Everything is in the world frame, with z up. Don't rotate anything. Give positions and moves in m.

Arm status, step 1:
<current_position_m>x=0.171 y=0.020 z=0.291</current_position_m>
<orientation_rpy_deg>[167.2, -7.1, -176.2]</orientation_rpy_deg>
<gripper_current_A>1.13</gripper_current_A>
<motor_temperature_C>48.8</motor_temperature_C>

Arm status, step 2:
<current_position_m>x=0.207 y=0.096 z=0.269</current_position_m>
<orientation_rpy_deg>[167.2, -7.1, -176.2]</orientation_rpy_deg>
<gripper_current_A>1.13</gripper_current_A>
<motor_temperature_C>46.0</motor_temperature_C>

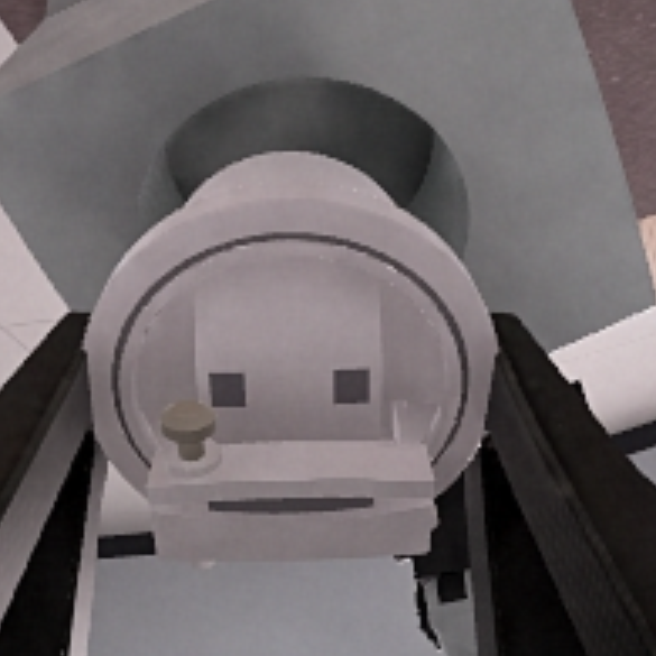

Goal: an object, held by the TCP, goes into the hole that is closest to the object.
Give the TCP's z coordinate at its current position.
0.269 m
